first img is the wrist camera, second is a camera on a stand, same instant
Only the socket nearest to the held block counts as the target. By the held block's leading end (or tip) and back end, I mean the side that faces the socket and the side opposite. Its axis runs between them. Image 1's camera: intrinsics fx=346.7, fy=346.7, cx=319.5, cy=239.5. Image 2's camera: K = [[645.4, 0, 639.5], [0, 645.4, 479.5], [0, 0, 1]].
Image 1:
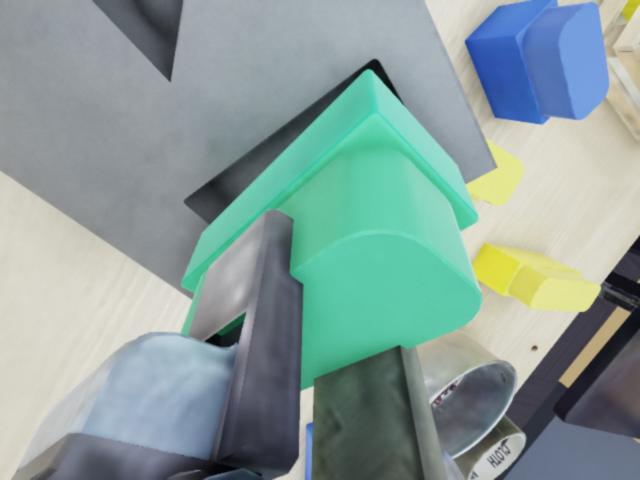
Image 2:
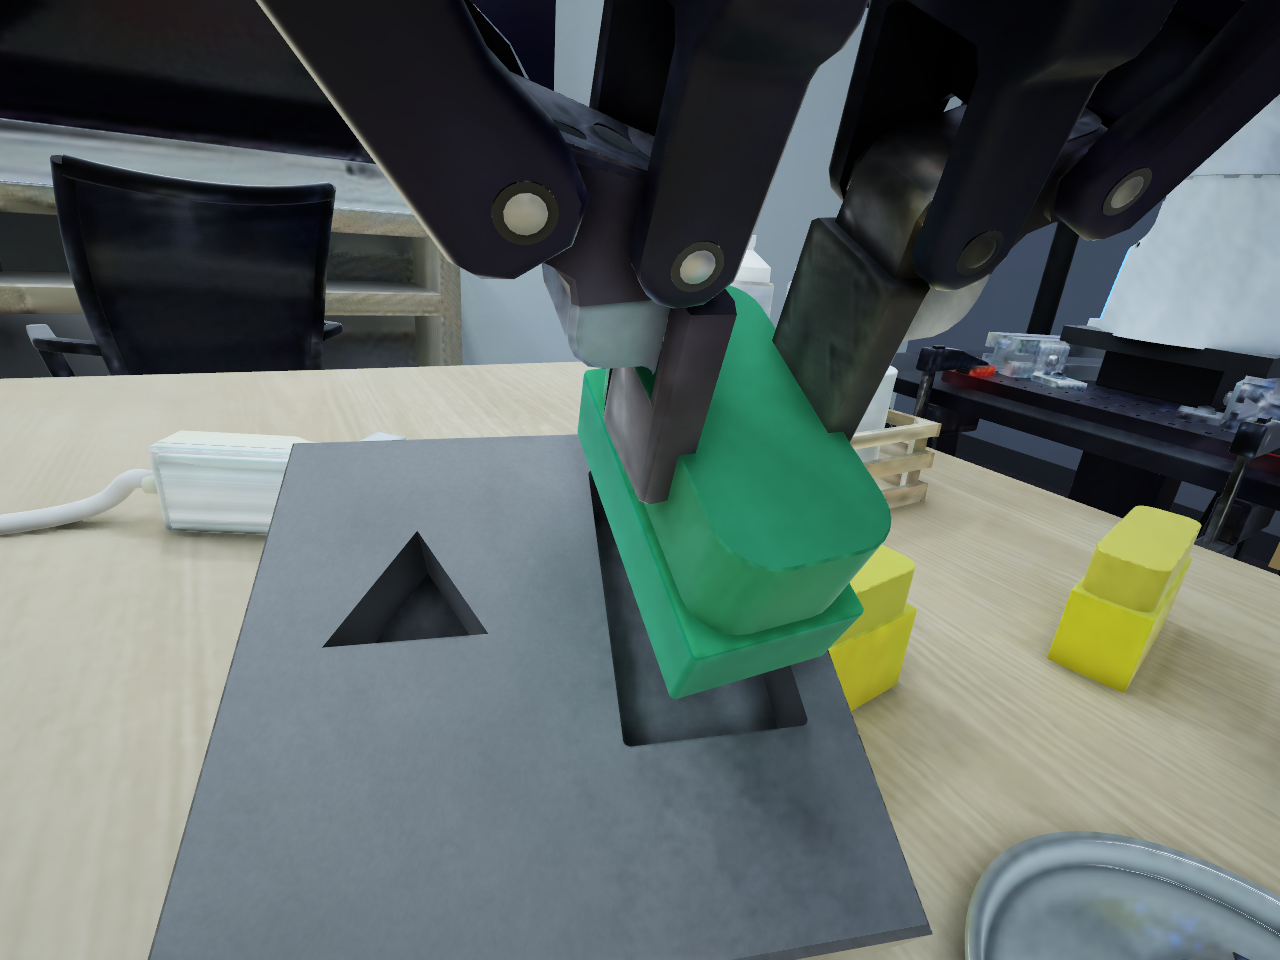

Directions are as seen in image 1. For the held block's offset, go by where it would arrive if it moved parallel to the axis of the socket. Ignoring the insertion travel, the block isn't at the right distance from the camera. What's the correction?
Move it farther from the camera.
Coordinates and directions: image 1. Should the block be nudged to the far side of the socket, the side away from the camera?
Yes
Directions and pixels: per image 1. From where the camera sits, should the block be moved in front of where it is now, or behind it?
behind
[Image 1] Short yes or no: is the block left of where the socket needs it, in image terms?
No
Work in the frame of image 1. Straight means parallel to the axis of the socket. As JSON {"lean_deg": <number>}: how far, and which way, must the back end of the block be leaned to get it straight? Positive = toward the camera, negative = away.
{"lean_deg": 5}
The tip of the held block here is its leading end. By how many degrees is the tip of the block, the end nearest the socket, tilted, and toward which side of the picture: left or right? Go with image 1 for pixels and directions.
2° to the right
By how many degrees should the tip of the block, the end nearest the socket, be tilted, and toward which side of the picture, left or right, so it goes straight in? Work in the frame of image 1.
2° to the left
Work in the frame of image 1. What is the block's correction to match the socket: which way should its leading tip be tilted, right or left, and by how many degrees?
Left, 2 degrees
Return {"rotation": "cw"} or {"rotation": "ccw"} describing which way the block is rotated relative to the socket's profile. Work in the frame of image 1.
{"rotation": "ccw"}
